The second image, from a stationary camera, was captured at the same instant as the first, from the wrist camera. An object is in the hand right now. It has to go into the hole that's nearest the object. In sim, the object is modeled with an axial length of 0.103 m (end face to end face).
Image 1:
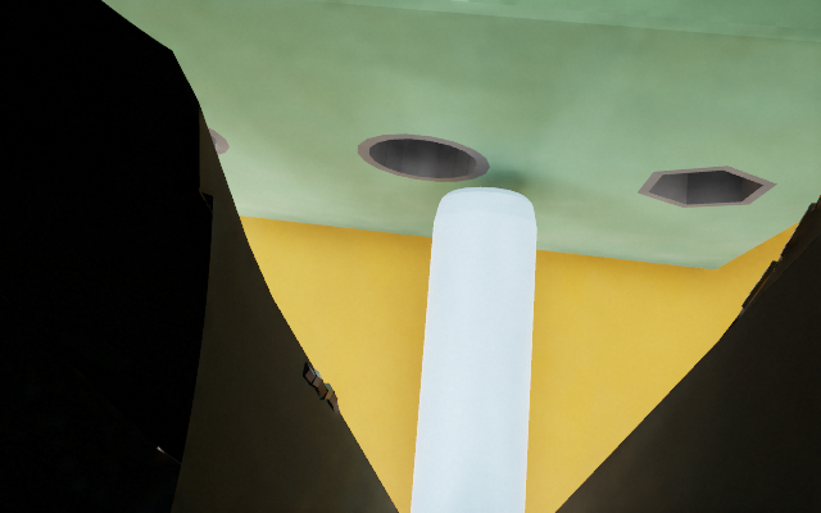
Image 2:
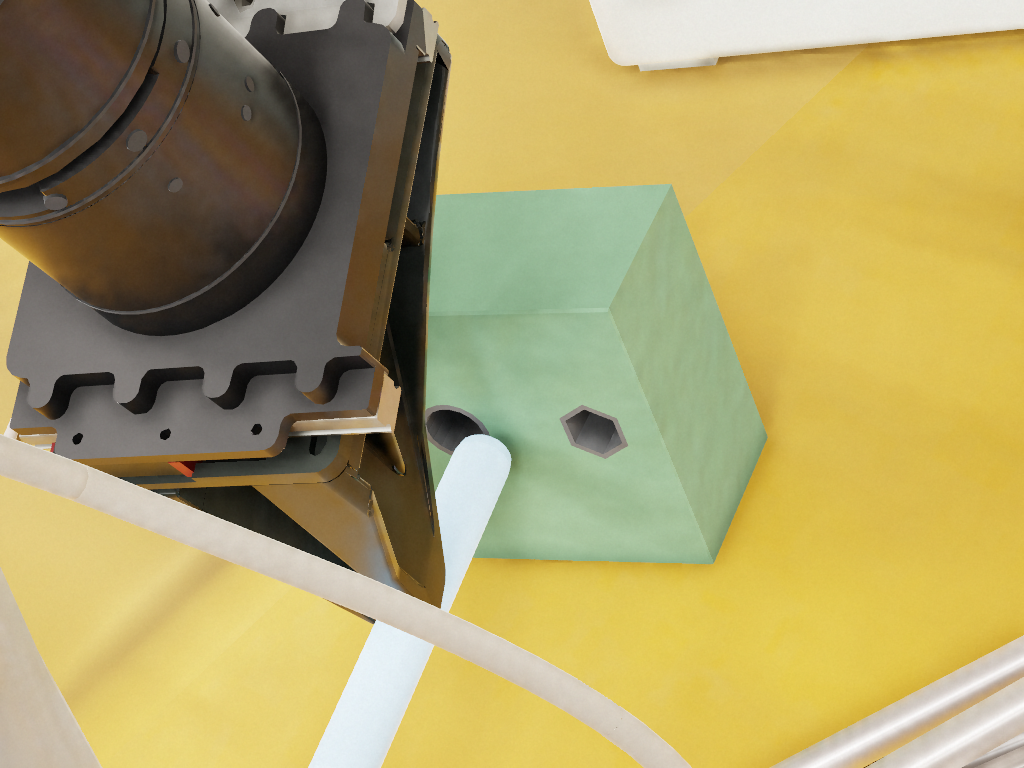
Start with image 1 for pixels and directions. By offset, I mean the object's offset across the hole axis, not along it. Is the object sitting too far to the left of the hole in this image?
No
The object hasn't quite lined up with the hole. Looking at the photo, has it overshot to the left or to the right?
It has overshot to the right.
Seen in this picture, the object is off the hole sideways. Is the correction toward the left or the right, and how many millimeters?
Toward the left, 9.0 mm
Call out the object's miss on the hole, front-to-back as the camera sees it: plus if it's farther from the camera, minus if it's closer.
+2.0 mm
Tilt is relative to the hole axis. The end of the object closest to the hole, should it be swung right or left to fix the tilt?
It should be swung right.
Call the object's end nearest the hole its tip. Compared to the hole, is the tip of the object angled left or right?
Left.
